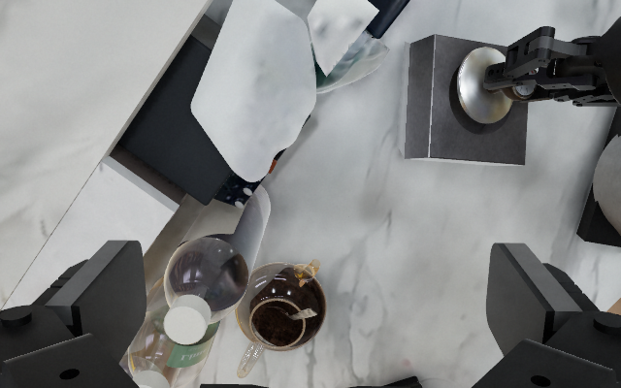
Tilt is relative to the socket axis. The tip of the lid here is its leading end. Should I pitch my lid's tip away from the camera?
Yes.
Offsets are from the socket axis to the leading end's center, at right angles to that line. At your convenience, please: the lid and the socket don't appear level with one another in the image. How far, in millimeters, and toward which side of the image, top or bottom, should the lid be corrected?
Toward the bottom, 8.5 mm
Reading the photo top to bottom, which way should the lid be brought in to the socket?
Toward the bottom
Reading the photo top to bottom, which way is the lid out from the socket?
Toward the top
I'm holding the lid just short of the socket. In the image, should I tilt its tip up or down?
Down
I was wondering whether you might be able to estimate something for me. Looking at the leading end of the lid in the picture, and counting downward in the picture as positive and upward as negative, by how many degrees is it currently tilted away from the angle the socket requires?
-2°
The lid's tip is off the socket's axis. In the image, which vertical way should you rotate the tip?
Down
